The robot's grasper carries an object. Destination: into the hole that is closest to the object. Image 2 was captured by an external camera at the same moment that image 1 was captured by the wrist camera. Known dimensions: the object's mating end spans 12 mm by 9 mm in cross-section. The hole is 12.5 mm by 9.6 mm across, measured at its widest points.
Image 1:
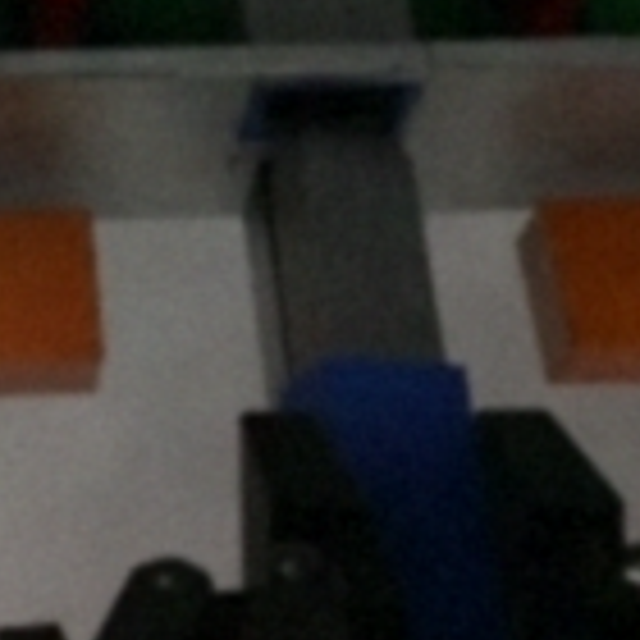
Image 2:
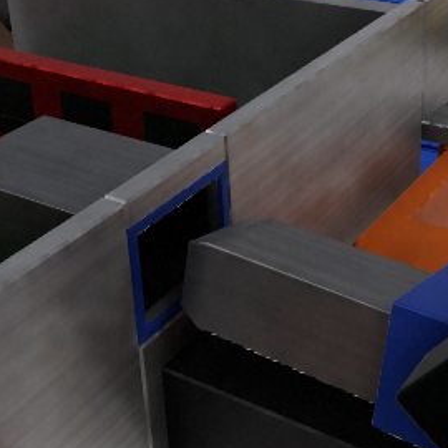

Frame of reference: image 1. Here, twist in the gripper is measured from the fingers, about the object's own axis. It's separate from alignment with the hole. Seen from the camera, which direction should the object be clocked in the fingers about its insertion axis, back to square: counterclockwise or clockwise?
counterclockwise
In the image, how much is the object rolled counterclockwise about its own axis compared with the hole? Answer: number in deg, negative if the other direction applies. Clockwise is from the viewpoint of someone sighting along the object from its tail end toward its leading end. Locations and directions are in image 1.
-14
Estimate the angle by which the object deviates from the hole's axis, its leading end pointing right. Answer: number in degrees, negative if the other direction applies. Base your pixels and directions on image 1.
+1
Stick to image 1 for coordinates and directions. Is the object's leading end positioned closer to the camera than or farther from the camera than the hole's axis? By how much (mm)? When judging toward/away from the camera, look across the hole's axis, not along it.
Farther, 0.4 mm
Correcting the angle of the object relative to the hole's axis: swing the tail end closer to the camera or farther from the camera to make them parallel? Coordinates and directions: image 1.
Closer
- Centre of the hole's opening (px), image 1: x=330, y=112
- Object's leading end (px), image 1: x=335, y=144
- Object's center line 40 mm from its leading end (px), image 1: x=398, y=570
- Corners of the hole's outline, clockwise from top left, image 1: x=272, y=92, x=403, y=90, x=385, y=132, x=260, y=134
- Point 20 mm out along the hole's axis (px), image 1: x=361, y=305
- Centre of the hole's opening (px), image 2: x=185, y=250
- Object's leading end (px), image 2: x=211, y=261
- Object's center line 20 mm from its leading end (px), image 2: x=383, y=327
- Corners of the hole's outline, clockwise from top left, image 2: x=142, y=237, x=218, y=182, x=223, y=262, x=150, y=323
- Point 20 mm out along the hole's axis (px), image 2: x=352, y=306
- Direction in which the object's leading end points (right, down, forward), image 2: [-0.82, -0.21, 0.53]
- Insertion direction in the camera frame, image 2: [-0.83, -0.17, 0.54]
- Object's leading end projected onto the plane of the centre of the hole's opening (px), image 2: x=186, y=253
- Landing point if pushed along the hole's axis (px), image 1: x=331, y=114
